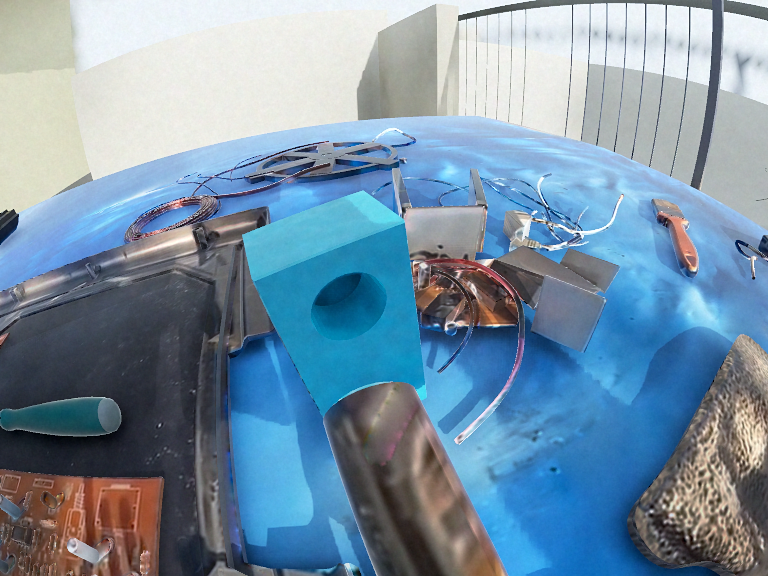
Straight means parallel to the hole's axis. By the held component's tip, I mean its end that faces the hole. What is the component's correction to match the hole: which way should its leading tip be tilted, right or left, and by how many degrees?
Left, 8 degrees
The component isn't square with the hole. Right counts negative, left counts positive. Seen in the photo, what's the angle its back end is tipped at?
8°
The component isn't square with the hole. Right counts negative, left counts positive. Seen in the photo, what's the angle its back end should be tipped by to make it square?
-8°
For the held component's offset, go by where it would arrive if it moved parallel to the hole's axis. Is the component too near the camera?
Yes
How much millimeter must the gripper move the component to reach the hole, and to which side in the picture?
7 mm to the right
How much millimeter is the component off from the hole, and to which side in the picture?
7 mm to the left
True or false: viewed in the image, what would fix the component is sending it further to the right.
True
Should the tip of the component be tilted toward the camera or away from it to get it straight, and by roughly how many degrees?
Away from the camera, 9°
